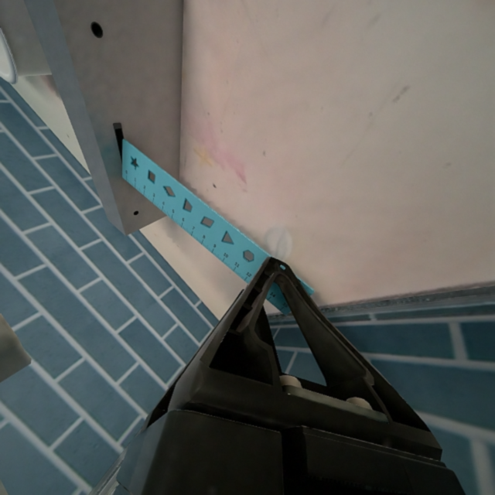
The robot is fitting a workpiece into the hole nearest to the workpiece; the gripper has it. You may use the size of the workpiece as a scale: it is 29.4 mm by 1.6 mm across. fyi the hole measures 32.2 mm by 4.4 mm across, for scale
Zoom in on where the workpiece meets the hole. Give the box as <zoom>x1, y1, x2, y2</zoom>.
<zoom>60, 90, 250, 280</zoom>
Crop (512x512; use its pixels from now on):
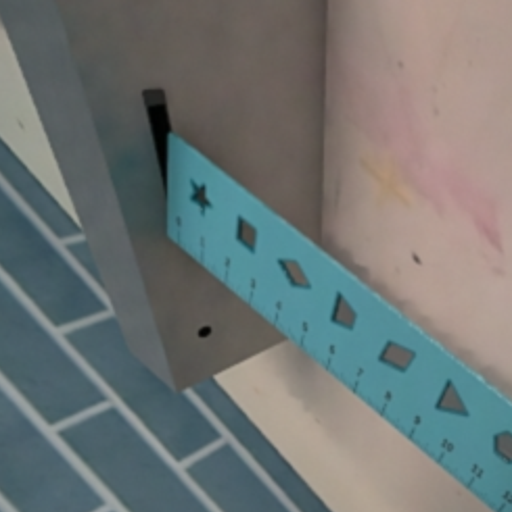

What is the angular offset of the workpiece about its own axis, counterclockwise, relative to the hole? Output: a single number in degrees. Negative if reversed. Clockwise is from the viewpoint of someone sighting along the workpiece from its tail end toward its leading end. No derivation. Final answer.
-12

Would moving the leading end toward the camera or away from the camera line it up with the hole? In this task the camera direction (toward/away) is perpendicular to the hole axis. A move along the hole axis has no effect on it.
toward

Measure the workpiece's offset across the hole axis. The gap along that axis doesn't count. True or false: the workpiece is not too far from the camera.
False

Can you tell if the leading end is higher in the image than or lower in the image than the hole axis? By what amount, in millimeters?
lower, 3.8 mm

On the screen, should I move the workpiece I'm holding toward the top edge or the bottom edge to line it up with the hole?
top

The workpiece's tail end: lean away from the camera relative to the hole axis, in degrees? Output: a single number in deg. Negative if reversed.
1

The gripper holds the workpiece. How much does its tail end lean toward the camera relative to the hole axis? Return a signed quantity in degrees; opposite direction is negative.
-1
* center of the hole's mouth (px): (169, 169)
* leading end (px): (170, 186)
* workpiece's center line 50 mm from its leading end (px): (298, 292)
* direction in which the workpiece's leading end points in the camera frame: [-0.77, -0.62, 0.15]
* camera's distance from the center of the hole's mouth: 17.5 cm
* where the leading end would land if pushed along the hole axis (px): (166, 184)
